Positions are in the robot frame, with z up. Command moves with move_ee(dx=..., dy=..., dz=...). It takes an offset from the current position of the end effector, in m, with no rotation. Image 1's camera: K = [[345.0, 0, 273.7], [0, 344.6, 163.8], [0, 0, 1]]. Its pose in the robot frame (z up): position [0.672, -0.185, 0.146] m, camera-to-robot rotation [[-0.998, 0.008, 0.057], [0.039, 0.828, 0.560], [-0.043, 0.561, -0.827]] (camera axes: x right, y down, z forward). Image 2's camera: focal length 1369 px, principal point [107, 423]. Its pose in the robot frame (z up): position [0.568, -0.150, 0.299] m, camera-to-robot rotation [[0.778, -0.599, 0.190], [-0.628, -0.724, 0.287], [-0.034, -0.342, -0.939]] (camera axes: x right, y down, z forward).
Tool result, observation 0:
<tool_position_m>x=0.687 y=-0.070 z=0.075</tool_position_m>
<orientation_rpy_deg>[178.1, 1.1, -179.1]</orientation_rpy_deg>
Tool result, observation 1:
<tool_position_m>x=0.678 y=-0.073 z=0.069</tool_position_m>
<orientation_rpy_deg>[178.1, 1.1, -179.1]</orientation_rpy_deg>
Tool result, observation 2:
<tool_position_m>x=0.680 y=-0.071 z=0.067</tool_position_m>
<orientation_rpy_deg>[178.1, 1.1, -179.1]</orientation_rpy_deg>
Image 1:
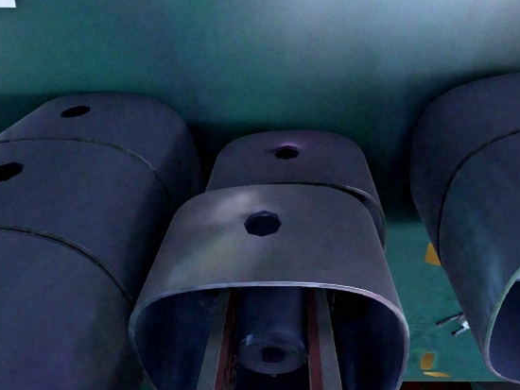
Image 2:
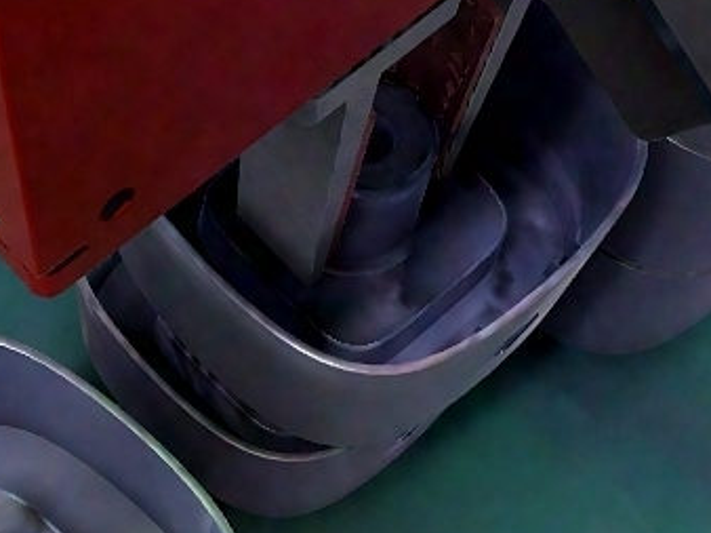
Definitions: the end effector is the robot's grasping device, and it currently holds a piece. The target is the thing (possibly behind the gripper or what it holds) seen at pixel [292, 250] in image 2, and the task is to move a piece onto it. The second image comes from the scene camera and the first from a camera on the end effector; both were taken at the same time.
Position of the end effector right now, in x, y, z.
x=0.680 y=-0.071 z=0.067
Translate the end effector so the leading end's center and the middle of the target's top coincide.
move_ee(dx=-0.007, dy=0.006, dz=-0.008)
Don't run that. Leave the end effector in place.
move_ee(dx=0.000, dy=0.000, dz=0.000)
